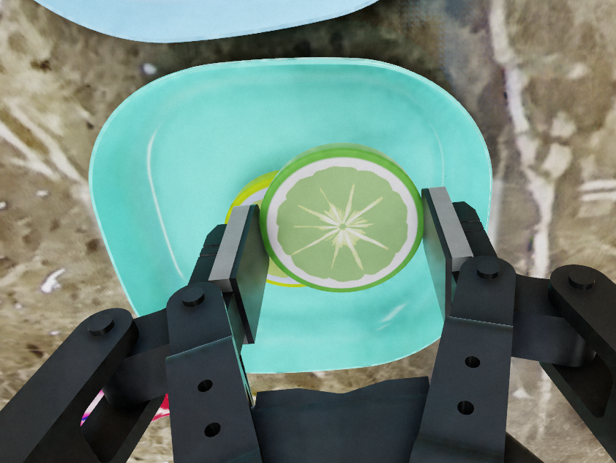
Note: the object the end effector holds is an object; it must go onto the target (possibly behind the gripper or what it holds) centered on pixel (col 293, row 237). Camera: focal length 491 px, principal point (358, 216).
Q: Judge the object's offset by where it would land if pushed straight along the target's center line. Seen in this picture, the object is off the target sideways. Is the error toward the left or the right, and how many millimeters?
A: Toward the right, 17 mm

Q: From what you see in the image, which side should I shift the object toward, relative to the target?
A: The left

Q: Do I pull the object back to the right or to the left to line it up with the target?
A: left

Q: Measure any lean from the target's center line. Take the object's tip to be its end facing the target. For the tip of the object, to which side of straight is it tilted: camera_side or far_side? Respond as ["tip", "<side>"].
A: ["tip", "far_side"]

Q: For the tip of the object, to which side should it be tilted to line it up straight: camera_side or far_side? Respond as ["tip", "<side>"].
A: ["tip", "camera_side"]

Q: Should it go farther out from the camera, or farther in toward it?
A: Farther out from the camera, 25 mm.

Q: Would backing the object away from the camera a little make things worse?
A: No

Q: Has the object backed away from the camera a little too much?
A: No
